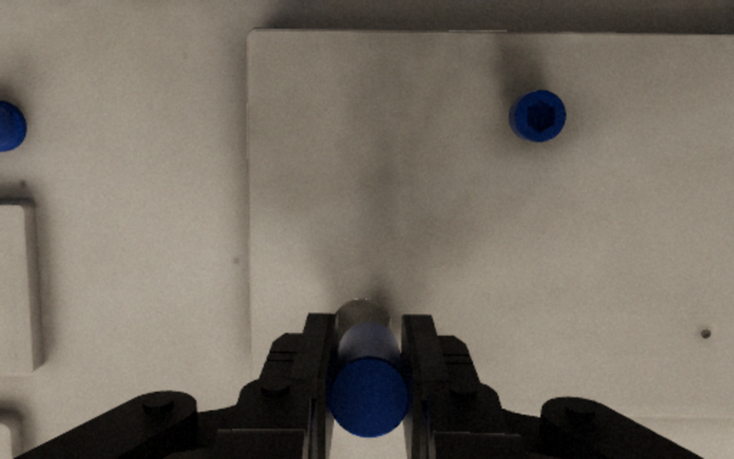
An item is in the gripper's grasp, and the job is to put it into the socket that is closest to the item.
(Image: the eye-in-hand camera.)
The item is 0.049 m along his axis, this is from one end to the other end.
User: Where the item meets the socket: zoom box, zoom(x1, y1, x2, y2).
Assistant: zoom(250, 189, 520, 459)
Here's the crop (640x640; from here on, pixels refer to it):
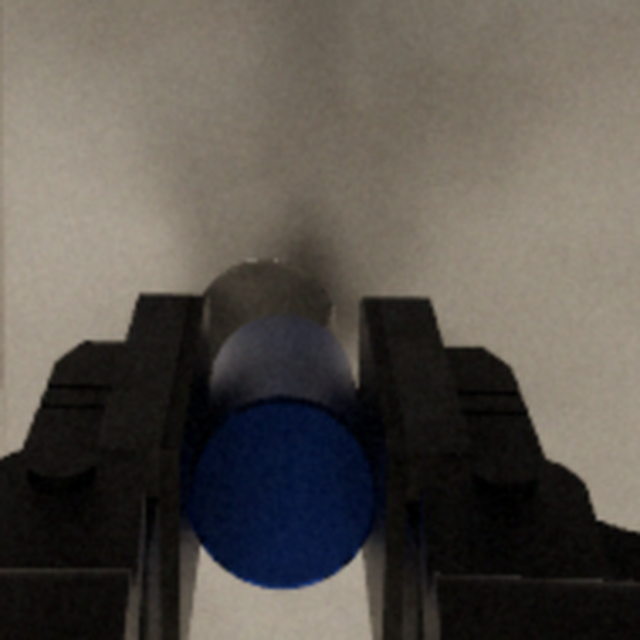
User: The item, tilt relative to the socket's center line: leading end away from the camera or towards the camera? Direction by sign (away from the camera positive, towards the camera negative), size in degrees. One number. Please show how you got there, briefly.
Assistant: Leading end at (282, 384)
30 mm back along its center line: (282, 443)
If it were straight, that would be at (280, 485)
The difference has a component of 41.2 px towards the camera
At about 10.09 px/mm, that's 41.2 / 10.09 = 4.1 mm
Its back end leans asin(4.1 / 30) = 8° that way, so its leading end points away from the camera
=> +8
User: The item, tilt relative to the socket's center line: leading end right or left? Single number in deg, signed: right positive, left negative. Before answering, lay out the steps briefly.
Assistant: Leading end at (282, 384)
30 mm back along its center line: (282, 443)
If it were straight, that would be at (280, 485)
The difference has a component of 0.4 px right
At about 10.49 px/mm, that's 0.4 / 10.49 = 0.0 mm
Its back end leans asin(0.0 / 30) = 0° that way
=> 0
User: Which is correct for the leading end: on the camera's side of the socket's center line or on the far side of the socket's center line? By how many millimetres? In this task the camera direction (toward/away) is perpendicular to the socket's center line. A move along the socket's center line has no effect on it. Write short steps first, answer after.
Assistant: Leading end at (282, 384), socket at (264, 329)
Gap along the axis ≈ 7.8 mm
Pushed straight in, it lands at (282, 362)
Its miss has a component of 32.6 px away from the camera
Scale that way ≈ 8.2 px/mm
Offset = 32.6 / 8.2 = 4.0 mm
=> 4.0 mm to the far side
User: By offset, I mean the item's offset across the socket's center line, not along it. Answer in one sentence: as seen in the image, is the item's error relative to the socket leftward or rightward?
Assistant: Its error is rightward.
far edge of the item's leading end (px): (279, 455)
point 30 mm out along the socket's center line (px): (260, 416)
